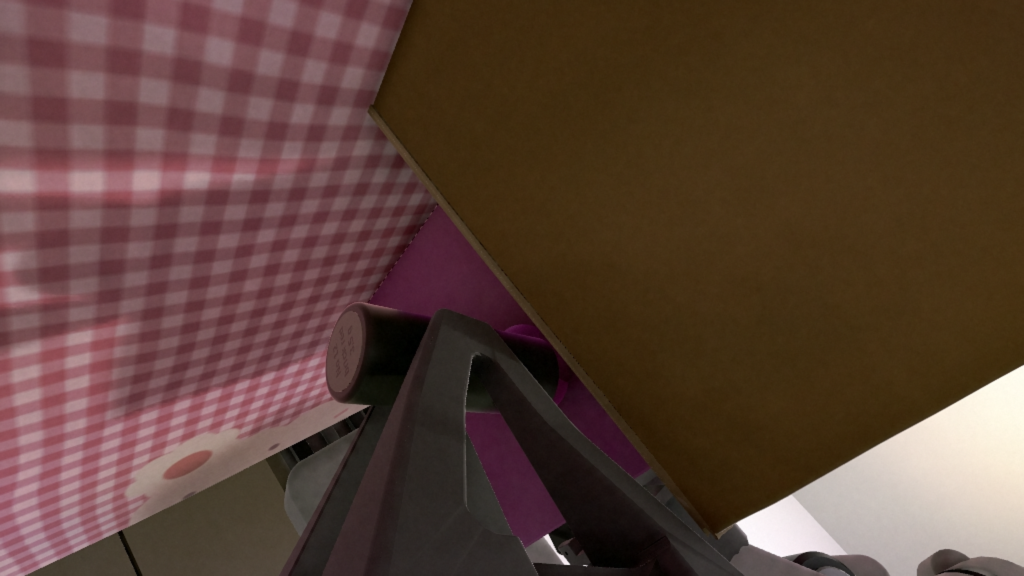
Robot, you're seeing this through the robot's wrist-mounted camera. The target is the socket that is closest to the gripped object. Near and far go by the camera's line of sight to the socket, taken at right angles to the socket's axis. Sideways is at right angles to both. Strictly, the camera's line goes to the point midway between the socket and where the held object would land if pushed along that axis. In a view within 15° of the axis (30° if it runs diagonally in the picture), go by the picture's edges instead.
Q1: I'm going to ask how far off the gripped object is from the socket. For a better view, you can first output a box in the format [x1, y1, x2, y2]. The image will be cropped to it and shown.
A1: [290, 206, 660, 576]
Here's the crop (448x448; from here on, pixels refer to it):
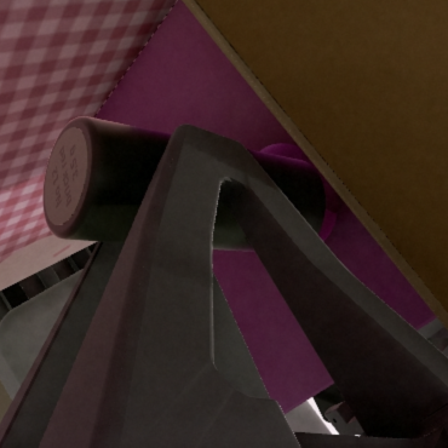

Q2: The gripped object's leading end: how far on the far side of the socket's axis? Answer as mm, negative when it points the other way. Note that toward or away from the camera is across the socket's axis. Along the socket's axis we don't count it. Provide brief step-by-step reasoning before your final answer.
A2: Leading end at [291, 206], socket at [288, 197]
Gap along the axis ≈ 5.4 mm
Pushed straight in, it lands at [303, 199]
Its miss has a component of 12.7 px toward the camera
Scale that way ≈ 3.46 px/mm
Offset = 12.7 / 3.46 = 3.7 mm
So: -3.7

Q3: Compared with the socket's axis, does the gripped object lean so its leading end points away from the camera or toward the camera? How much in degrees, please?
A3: toward, 5 degrees

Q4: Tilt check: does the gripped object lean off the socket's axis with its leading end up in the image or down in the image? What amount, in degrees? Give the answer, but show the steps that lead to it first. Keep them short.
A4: Leading end at [291, 206]
50 mm back along its center line: [83, 178]
If it were straight, that would be at [127, 294]
The difference has a component of 127.0 px up in the image
At about 5.99 px/mm, that's 127.0 / 5.99 = 21.2 mm
Its back end leans asin(21.2 / 50) = 25° that way, so its leading end points down in the image
So: down, 25 degrees

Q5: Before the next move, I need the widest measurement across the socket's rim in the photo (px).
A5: 111 px

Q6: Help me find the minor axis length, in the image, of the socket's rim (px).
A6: 88 px

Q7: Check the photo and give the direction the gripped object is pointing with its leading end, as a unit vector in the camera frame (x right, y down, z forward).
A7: [0.75, 0.21, 0.63]

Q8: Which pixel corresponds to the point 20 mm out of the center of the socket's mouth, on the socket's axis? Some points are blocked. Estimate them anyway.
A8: [238, 222]
